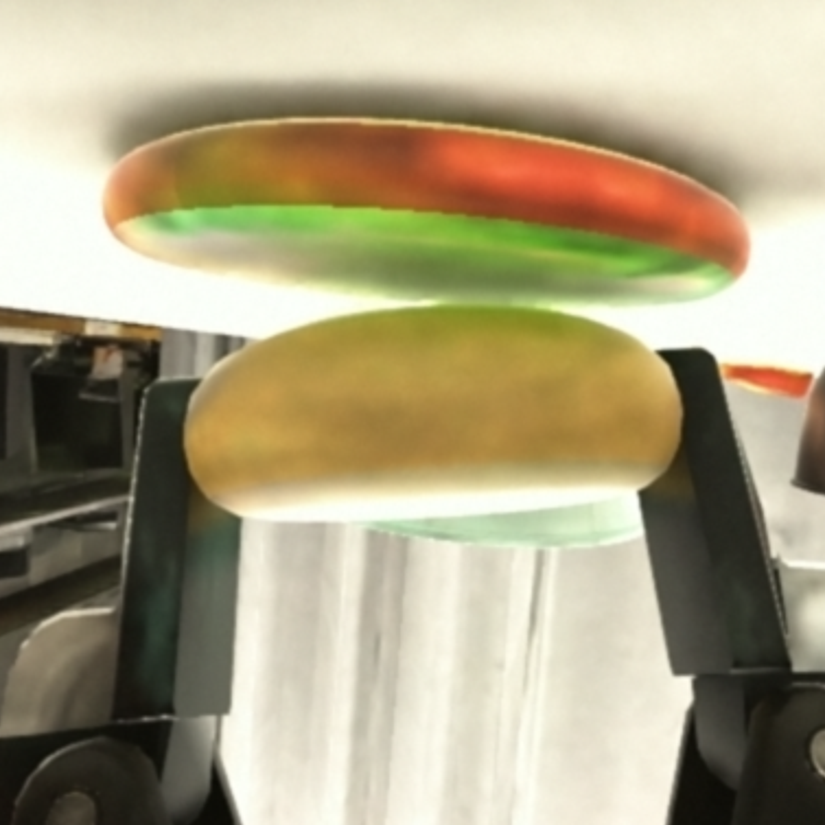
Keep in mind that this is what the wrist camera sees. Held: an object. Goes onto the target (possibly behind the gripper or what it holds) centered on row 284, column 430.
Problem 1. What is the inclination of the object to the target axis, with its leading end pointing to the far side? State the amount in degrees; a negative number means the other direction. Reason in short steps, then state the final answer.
If it were straight, the object would be seen about 90° from end-on
It's seen about 76° from end-on
Its back end leans 90 - 76 = 14° to the near side, so its leading end points to the far side
Answer: 14
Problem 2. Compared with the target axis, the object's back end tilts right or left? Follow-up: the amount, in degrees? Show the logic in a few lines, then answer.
Leading end at (433, 364)
10 mm back along its center line: (438, 438)
If it were straight, that would be at (428, 438)
The difference has a component of 9.8 px right
At about 7.53 px/mm, that's 9.8 / 7.53 = 1.3 mm
Its back end leans asin(1.3 / 10) = 7° that way, so its leading end points left
Answer: right, 7°
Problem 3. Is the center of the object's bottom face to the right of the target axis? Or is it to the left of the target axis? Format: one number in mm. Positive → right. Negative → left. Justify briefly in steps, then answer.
Leading end at (433, 364), target at (430, 284)
Gap along the axis ≈ 10.0 mm
Pushed straight on, it lands at (439, 290)
Its miss has a component of 9.5 px right
Scale that way ≈ 7.71 px/mm
Offset = 9.5 / 7.71 = 1.2 mm
Answer: 1.2
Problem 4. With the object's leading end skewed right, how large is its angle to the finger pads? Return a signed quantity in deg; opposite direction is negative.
0
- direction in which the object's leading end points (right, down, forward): [-0.07, -0.97, 0.23]
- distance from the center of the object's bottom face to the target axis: 6.5 mm
